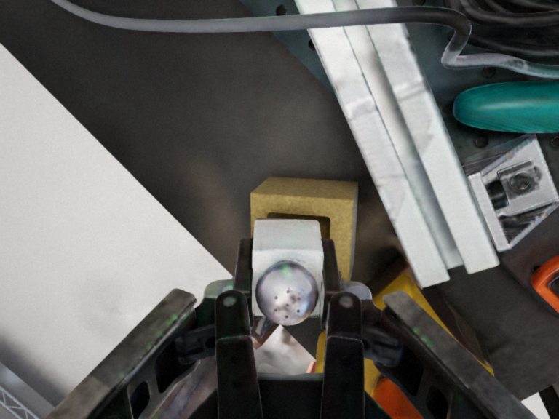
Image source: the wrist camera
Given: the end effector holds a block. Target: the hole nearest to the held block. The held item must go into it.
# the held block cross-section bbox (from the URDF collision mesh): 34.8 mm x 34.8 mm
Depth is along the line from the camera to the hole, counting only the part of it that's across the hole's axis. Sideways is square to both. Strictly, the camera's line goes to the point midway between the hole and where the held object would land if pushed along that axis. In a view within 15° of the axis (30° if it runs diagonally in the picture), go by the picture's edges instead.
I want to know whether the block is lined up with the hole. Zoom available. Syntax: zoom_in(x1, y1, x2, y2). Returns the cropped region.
zoom_in(110, 140, 340, 370)
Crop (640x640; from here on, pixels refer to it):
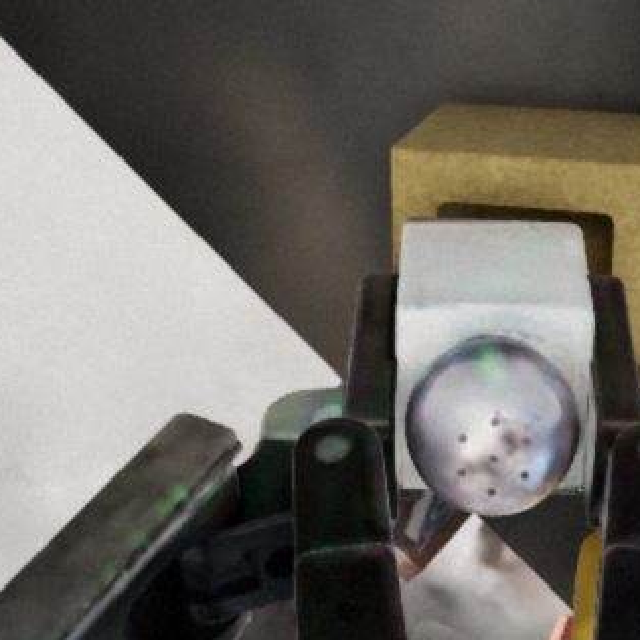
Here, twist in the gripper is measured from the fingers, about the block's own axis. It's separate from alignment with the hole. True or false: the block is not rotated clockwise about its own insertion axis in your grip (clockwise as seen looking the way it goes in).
False
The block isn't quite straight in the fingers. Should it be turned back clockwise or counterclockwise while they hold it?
It should be turned back counterclockwise, 1.7 degrees.
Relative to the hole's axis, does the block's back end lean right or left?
Right
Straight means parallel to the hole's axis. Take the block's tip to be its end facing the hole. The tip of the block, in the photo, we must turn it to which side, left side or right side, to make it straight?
right
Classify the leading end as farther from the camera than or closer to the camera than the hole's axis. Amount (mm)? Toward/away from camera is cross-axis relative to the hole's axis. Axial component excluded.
Farther, 3 mm
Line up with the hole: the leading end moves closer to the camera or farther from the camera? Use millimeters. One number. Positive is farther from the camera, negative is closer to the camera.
-3
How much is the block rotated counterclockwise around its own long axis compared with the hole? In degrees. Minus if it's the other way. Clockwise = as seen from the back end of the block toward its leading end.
-1.5
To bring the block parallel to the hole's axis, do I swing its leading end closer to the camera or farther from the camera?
Closer
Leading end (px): (488, 304)
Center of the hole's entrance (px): (522, 290)
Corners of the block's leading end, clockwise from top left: (403, 214), (582, 222), (571, 392), (398, 385)
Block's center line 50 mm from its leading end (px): (491, 386)
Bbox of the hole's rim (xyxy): [437, 200, 613, 379]
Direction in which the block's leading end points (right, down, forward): [0.01, -0.16, 0.99]
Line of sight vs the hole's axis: 24.7°
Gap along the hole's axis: 7 mm
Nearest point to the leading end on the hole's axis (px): (515, 304)
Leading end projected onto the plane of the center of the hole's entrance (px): (497, 290)
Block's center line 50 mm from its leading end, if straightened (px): (417, 424)
